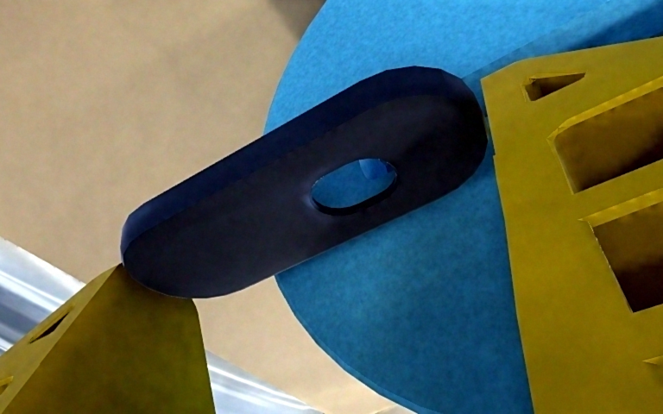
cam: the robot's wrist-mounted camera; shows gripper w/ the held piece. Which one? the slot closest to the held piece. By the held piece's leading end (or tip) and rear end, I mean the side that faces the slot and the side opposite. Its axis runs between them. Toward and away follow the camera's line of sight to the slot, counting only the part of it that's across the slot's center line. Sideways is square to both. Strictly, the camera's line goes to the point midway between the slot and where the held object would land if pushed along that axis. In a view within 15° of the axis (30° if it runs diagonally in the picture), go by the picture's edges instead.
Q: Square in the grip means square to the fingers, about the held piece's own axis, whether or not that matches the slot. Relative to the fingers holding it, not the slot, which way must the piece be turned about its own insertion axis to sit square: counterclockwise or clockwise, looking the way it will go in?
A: Clockwise
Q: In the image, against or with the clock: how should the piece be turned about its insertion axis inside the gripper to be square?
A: with the clock
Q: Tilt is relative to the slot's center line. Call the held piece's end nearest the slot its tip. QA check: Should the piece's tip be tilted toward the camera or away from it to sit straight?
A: The tip should be tilted 4° away from the camera.
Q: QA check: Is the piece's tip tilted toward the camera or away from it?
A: The tip is tilted 4° toward the camera.
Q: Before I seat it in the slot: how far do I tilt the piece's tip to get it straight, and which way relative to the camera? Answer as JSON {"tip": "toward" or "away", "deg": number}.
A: {"tip": "away", "deg": 4}
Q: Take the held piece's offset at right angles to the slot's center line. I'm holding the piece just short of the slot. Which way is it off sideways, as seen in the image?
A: Left.
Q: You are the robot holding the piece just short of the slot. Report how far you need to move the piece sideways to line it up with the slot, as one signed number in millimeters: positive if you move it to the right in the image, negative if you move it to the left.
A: +34.2 mm
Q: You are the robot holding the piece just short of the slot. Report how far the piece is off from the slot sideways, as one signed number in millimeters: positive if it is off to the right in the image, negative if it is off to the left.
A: -34.2 mm
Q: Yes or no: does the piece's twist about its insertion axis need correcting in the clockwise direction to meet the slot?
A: Yes
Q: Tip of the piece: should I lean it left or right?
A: Right.
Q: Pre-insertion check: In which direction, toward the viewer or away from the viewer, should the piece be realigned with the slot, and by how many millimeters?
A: Away from the viewer, 7.4 mm
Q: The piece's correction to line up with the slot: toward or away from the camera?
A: Away
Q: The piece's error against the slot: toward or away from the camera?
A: Toward
